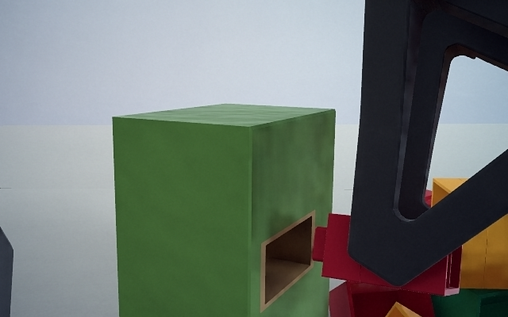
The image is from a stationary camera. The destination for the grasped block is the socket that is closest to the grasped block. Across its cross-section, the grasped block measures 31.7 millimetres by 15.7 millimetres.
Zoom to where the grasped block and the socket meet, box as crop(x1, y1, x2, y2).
crop(198, 7, 508, 317)
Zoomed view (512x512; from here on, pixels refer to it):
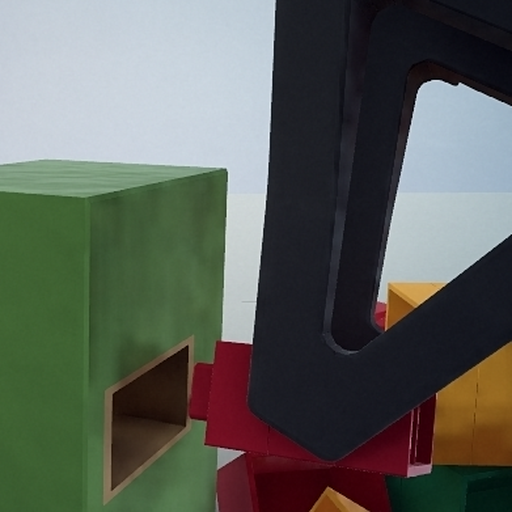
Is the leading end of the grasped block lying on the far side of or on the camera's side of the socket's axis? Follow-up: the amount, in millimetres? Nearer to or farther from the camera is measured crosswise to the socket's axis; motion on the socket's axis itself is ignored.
camera's side, 2.4 mm
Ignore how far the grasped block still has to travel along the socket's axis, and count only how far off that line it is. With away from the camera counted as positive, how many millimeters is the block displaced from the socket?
-2.4 mm
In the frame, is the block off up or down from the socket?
up
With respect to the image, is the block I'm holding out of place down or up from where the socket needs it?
up
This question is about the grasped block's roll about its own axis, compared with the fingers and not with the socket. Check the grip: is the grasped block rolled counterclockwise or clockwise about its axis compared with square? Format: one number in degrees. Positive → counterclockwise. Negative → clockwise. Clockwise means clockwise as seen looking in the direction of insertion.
-11
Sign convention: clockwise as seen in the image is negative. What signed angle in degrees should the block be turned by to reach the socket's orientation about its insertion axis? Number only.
20
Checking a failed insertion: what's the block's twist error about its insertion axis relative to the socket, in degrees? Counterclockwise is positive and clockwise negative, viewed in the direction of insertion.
-20°
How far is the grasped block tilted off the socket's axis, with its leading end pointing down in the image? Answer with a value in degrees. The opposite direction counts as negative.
2
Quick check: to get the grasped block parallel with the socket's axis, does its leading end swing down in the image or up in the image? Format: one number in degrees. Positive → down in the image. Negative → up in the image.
-2
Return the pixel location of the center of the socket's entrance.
[153, 412]
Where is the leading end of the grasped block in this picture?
[214, 394]
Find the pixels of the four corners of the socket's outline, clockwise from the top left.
[112, 393], [188, 344], [186, 426], [110, 492]
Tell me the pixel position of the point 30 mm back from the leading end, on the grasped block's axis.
[402, 419]
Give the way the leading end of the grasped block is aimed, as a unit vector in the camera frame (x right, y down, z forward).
[-0.89, -0.05, 0.45]
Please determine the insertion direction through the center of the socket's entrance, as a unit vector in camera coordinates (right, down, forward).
[-0.88, -0.09, 0.46]
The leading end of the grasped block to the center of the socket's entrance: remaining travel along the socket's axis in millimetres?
11.4 mm
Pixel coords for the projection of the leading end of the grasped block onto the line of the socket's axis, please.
[214, 423]
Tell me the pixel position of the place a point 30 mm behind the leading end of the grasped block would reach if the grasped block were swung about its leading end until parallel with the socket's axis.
[401, 426]
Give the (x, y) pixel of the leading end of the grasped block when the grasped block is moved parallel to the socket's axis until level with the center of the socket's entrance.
[152, 383]
